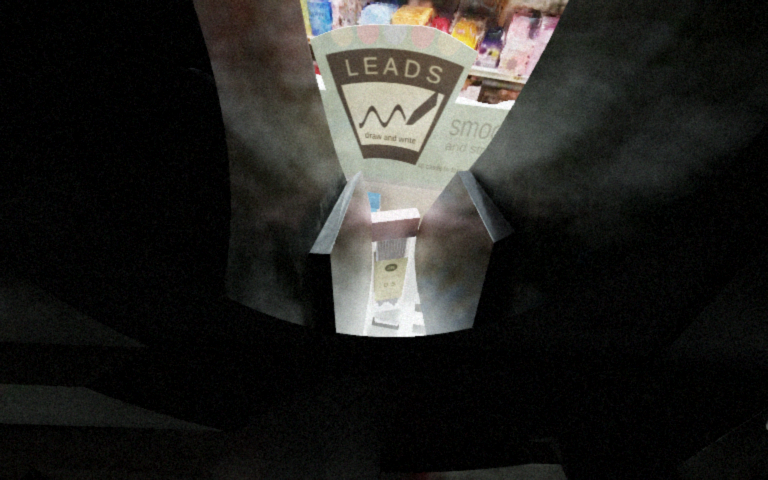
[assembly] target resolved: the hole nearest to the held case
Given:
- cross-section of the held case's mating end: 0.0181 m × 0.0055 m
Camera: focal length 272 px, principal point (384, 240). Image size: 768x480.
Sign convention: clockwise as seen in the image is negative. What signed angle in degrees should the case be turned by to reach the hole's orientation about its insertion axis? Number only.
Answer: -20

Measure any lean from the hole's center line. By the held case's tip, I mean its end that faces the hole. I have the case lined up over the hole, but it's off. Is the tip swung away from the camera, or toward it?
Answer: Toward the camera.

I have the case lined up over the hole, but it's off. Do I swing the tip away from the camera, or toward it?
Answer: Away from the camera.

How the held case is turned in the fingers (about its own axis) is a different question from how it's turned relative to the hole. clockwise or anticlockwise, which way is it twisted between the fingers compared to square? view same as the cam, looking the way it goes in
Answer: anticlockwise
